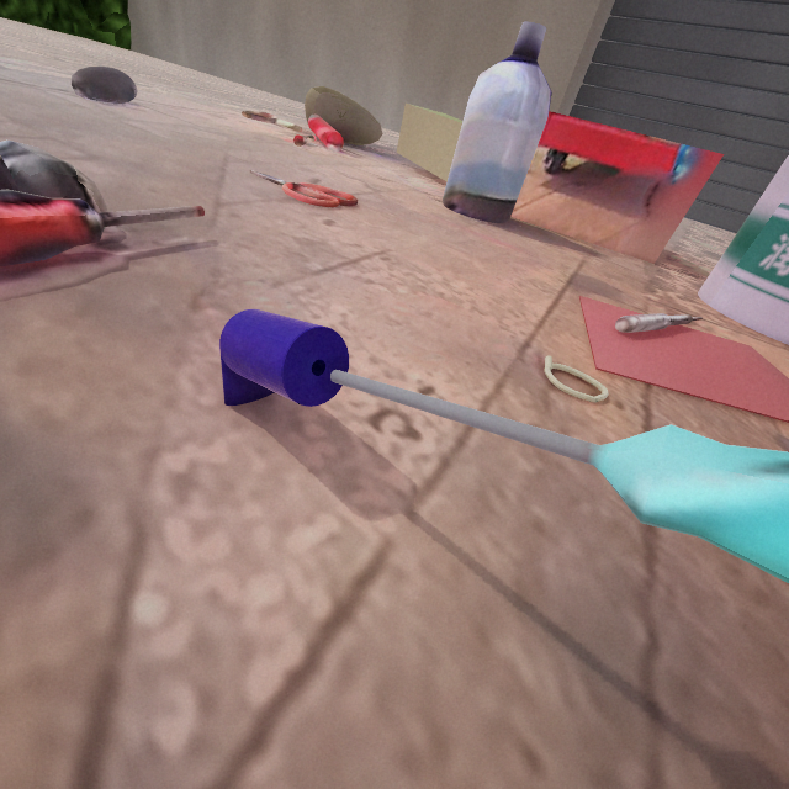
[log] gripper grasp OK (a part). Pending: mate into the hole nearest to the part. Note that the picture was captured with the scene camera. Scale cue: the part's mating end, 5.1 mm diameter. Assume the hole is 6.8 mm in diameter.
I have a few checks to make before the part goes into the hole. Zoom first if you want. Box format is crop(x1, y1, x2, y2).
crop(290, 330, 420, 460)
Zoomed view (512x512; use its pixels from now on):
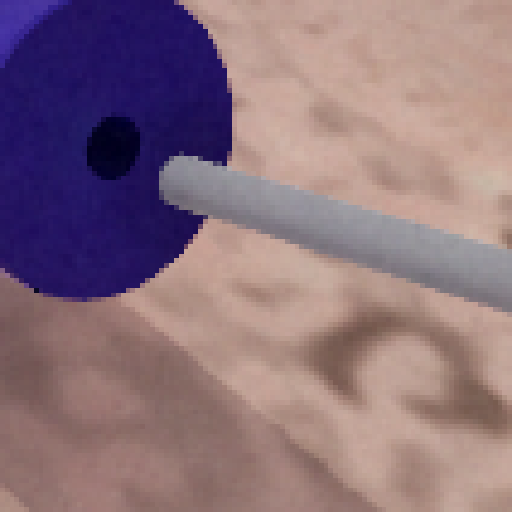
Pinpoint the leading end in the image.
(179, 180)
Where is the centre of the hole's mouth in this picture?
(113, 147)
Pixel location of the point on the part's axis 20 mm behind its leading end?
(322, 224)
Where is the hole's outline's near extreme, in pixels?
(88, 138)
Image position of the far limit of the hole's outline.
(138, 157)
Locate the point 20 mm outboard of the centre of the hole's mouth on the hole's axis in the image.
(243, 196)
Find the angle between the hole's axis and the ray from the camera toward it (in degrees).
39.7
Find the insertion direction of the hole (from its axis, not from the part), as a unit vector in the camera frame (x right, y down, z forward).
[-0.74, -0.27, 0.62]
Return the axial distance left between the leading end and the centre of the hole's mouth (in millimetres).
8
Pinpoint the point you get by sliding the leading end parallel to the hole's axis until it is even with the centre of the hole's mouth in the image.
(129, 161)
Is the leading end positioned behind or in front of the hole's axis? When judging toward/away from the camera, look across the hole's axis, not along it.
behind
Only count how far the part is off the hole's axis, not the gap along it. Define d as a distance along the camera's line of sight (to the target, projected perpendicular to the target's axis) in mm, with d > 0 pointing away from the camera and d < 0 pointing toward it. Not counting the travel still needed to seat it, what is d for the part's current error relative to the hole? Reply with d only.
3
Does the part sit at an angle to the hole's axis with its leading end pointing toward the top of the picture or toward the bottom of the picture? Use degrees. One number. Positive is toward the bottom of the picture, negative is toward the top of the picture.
2.6
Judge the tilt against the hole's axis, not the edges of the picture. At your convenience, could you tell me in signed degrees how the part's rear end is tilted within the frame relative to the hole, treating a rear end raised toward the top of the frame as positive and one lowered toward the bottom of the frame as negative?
+2.6°
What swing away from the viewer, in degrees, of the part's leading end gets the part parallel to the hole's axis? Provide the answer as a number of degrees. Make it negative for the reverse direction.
0.9
